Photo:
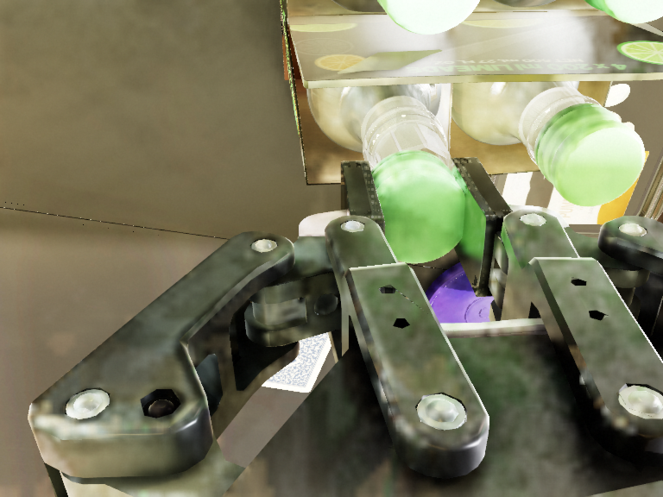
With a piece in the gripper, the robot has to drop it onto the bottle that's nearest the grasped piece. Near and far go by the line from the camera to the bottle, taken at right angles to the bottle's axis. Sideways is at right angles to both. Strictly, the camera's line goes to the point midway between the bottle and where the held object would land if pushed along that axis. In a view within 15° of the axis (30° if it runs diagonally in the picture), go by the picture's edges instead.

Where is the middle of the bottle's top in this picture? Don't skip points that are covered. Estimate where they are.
(419, 176)
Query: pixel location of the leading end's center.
(408, 192)
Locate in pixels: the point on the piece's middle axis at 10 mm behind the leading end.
(414, 208)
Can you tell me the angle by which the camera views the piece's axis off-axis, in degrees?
26.2
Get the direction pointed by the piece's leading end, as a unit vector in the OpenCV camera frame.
[-0.06, -0.49, 0.87]
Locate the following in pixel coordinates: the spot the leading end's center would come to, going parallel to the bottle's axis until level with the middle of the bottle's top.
(406, 187)
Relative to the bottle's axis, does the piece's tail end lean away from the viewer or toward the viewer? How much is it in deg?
6.4 degrees toward
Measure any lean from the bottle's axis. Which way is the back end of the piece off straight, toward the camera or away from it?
Toward the camera, by 6.4°.
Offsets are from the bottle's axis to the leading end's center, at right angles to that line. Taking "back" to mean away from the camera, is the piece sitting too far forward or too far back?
too far back
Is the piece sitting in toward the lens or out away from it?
out
